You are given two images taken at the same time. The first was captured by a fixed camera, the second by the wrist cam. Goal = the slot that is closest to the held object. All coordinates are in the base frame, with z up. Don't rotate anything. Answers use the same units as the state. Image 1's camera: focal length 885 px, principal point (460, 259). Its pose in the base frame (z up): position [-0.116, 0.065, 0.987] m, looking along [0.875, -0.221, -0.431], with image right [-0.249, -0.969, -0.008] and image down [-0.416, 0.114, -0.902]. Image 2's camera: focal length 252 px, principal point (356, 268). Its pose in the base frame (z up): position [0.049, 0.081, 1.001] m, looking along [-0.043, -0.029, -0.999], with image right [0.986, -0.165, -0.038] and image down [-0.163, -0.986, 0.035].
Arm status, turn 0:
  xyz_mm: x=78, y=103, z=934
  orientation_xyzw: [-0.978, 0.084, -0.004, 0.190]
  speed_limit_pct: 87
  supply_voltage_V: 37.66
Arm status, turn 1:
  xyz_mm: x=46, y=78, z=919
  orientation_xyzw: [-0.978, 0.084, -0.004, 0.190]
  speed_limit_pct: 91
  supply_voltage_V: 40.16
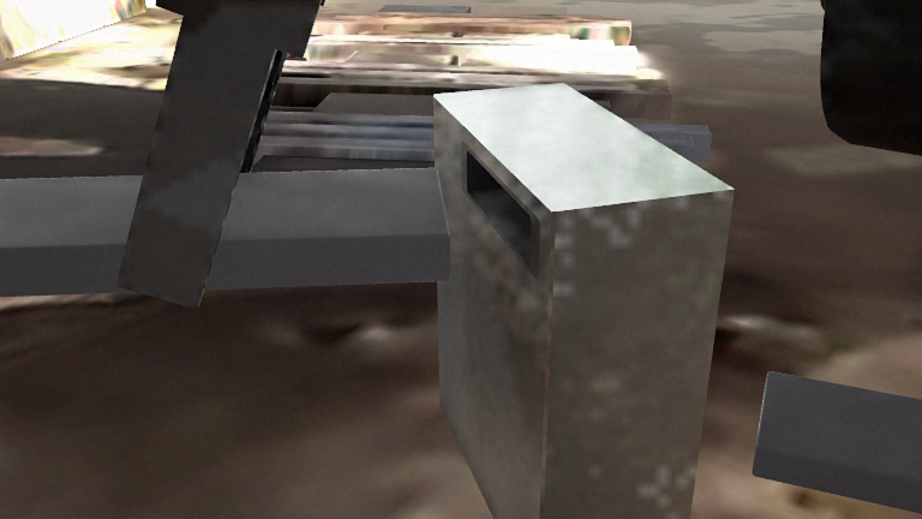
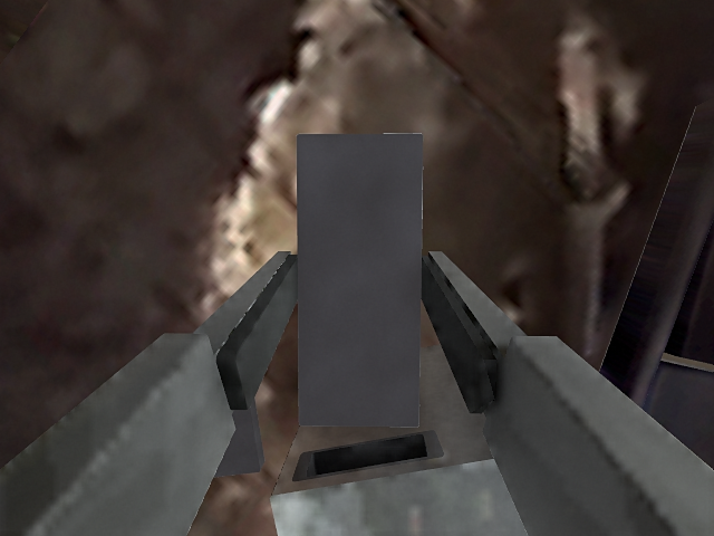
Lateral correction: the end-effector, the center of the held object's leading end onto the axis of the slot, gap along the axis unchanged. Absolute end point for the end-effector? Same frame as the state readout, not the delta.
x=47, y=78, z=921
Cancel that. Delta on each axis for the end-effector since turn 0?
x=-32, y=-25, z=-15
